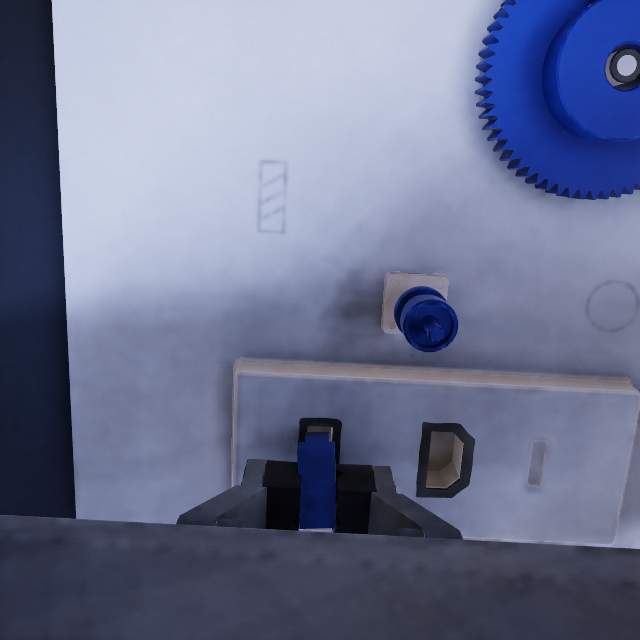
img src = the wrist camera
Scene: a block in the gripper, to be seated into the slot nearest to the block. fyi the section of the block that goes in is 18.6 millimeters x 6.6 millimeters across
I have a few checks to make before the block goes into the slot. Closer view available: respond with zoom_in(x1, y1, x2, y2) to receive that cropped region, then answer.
zoom_in(260, 380, 420, 540)
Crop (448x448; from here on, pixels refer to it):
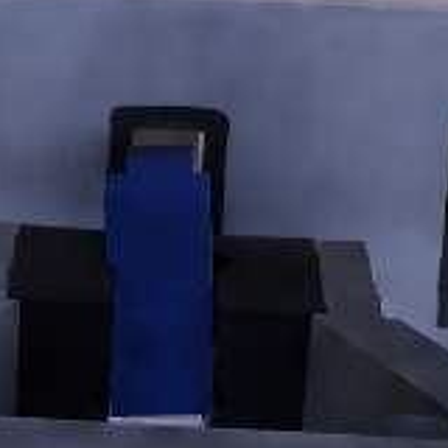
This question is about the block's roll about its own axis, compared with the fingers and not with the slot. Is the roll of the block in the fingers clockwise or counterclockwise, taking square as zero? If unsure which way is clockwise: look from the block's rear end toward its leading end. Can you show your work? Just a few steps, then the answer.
Across its leading end, its midline runs from [130, 229] to [194, 227]
Square in the fingers, that would run from [130, 226] to [194, 230]
So it's rolled about 5° counterclockwise
So: Counterclockwise
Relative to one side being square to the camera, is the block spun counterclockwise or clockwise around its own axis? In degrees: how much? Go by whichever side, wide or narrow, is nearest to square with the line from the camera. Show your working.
Across its leading end, its midline runs from [130, 229] to [194, 227]
Square to the camera, that would run from [130, 228] to [194, 228]
So it's rolled about 2° counterclockwise
So: Counterclockwise, 2 degrees
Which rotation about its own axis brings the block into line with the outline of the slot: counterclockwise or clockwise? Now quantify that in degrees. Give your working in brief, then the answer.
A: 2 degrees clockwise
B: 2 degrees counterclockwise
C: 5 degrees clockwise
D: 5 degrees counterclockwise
Across its leading end, its midline runs from [130, 229] to [194, 227]
Matched to the slot, that would run from [130, 226] to [194, 229]
So it's rolled about 5° counterclockwise
So: C
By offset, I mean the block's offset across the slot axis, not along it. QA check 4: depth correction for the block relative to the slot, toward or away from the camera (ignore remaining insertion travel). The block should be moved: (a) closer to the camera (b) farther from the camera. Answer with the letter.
b
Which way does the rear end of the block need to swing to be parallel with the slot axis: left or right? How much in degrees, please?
0 degrees
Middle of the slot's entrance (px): [164, 215]
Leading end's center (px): [162, 228]
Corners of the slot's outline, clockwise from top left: [132, 127], [205, 130], [194, 301], [124, 298]
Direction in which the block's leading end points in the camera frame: [0.00, -0.25, 0.97]
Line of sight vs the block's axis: 27 degrees
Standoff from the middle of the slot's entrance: 4.3 mm
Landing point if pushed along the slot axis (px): [162, 209]
